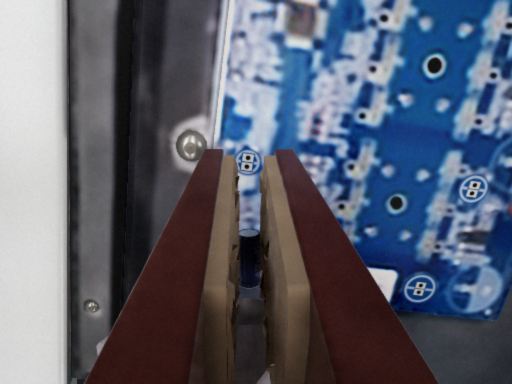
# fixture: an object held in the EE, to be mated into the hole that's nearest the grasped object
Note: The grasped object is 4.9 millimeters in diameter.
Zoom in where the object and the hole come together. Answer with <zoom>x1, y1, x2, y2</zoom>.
<zoom>180, 214, 350, 384</zoom>
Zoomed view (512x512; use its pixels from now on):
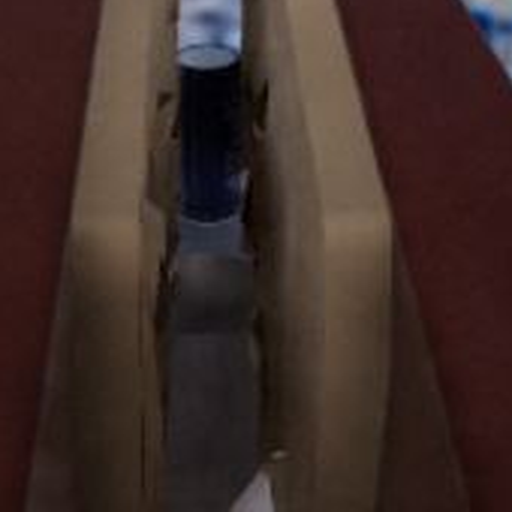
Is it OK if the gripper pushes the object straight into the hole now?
No. Move the object 4.3 mm towards the camera. Then slide it straight in.
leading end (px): x=208, y=209
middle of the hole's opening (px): x=204, y=292
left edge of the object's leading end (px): x=170, y=209
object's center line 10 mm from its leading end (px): x=207, y=70
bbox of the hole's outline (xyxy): [135, 252, 273, 337]
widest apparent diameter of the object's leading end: 75 px
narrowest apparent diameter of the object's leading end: 39 px
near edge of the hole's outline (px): x=204, y=338
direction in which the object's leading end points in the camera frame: [0.00, 0.96, 0.28]
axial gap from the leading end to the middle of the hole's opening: 3.4 mm
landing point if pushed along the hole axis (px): x=207, y=253
